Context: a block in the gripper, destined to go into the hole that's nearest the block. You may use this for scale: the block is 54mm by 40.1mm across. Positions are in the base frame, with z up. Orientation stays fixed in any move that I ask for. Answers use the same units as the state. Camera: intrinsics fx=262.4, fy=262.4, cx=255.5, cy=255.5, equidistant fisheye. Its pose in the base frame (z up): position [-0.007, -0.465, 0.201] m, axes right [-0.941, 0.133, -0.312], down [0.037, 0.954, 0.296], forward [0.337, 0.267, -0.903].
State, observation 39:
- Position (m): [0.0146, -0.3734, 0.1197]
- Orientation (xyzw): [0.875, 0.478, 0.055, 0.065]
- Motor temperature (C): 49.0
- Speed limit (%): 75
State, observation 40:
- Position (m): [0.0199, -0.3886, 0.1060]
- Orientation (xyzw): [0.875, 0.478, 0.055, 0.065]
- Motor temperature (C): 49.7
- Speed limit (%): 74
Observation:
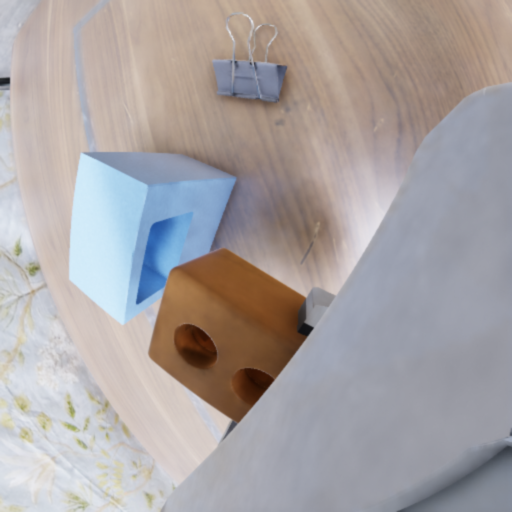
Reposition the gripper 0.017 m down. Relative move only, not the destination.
[0.0000, 0.0000, -0.0170]

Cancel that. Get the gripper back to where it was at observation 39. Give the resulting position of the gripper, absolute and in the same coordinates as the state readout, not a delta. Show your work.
Now at [0.0199, -0.3886, 0.1060]
Move by [-0.0053, 0.0152, 0.0137]
x: 0.0199 - 0.0053 = 0.0146
y: -0.3886 + 0.0152 = -0.3734
z: 0.1060 + 0.0137 = 0.1197
So: [0.0146, -0.3734, 0.1197]

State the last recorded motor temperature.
49.7 C
